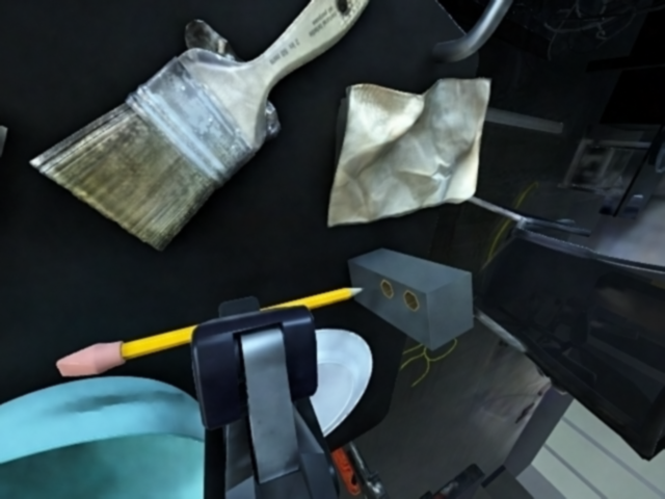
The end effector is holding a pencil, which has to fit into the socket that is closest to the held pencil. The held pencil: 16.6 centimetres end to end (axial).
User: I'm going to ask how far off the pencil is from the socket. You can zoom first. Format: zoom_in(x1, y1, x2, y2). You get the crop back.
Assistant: zoom_in(310, 230, 420, 340)
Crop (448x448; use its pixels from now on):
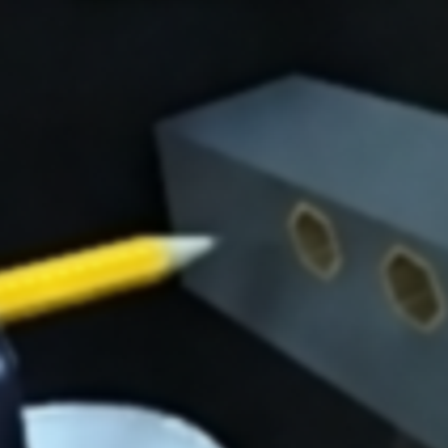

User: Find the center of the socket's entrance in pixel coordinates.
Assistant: (314, 241)

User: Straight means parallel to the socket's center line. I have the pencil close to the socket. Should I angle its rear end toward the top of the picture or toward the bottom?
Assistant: Bottom

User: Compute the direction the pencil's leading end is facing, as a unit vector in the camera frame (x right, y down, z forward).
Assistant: [0.88, -0.15, 0.46]

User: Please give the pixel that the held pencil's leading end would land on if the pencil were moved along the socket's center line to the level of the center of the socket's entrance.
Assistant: (301, 207)

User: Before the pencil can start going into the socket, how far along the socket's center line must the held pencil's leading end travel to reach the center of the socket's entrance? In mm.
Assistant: 18 mm

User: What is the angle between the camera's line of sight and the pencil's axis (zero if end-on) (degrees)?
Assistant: 58

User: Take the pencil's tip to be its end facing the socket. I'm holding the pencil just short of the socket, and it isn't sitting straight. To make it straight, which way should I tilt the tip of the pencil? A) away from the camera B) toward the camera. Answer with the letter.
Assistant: B

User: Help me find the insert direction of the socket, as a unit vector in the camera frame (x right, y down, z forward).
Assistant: [0.88, -0.28, 0.39]

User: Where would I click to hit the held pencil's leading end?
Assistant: (222, 240)
